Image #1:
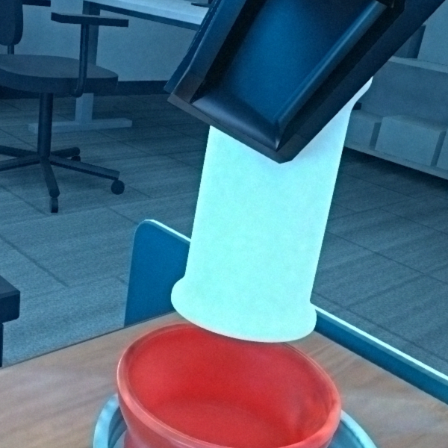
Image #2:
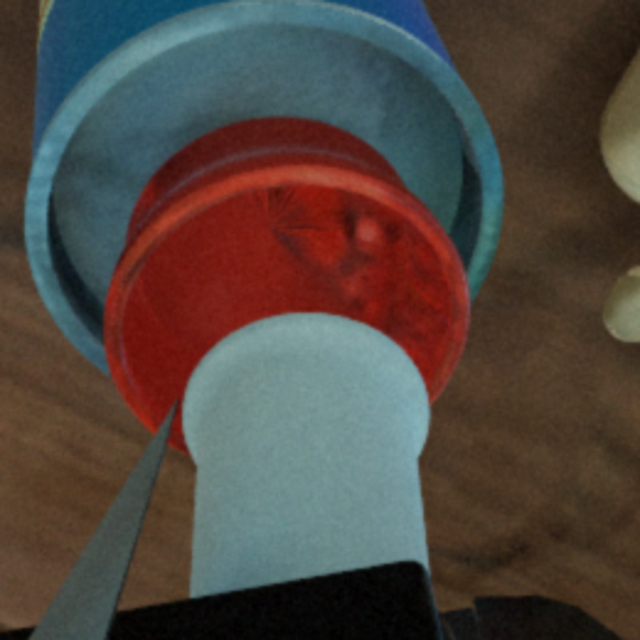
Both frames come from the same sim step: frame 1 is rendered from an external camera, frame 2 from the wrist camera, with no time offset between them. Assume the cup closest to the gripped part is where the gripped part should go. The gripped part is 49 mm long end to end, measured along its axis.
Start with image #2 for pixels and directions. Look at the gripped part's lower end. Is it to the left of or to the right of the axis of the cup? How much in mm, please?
0 mm
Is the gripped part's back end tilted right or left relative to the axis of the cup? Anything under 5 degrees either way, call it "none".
left
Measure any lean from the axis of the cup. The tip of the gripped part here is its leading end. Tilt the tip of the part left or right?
Left
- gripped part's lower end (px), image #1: [242, 310]
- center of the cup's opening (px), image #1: [229, 377]
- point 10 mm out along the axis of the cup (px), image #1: [236, 337]
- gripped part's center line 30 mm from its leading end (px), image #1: [270, 164]
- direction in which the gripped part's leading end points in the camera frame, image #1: [-0.14, 0.94, 0.30]
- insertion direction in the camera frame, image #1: [-0.12, 0.91, 0.40]
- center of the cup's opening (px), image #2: [290, 333]
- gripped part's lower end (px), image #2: [305, 411]
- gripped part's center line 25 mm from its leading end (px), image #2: [309, 558]
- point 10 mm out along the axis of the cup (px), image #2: [299, 379]
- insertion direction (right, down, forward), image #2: [-0.13, -0.52, 0.84]
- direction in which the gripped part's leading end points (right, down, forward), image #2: [-0.02, -0.53, 0.85]
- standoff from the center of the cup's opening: 16 mm
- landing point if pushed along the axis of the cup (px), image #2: [289, 333]
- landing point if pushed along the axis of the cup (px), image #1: [228, 377]
